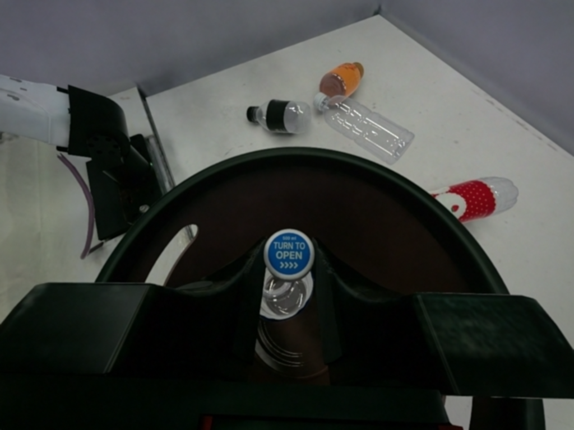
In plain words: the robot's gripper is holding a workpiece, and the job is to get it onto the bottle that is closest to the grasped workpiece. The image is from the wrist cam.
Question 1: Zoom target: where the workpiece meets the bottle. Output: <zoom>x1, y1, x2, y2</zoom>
<zoom>240, 210, 350, 320</zoom>
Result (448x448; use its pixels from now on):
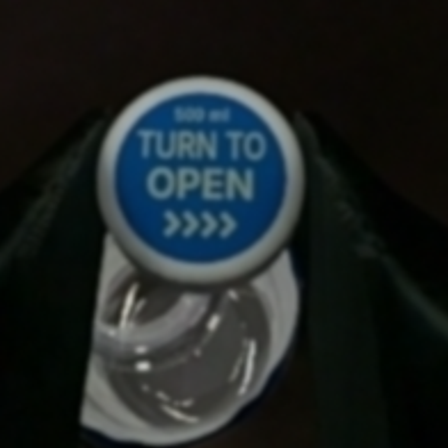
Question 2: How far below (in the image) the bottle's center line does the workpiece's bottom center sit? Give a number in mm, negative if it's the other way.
-9
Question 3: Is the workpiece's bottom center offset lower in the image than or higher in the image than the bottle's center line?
Higher
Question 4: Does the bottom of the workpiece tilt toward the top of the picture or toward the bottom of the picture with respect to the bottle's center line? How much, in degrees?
Up, 3°
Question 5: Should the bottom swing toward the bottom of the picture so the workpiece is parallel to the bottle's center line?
Yes
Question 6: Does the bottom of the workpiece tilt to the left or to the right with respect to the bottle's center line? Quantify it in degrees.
Left, 1°
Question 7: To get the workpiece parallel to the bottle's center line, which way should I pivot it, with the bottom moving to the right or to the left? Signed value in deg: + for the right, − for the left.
1
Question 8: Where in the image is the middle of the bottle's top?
[127, 255]
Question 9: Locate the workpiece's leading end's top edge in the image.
[201, 98]
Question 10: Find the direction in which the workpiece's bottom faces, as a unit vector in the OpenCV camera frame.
[0.03, 0.36, 0.93]
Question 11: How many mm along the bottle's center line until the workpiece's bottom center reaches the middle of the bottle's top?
Can't tell exactly from nearly end-on: roughly 0 to 9 mm. A look from the side would settle it.
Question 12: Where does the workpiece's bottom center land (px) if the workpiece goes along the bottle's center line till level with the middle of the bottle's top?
[203, 199]
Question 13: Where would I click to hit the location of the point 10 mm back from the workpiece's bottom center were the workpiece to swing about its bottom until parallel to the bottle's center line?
[199, 177]
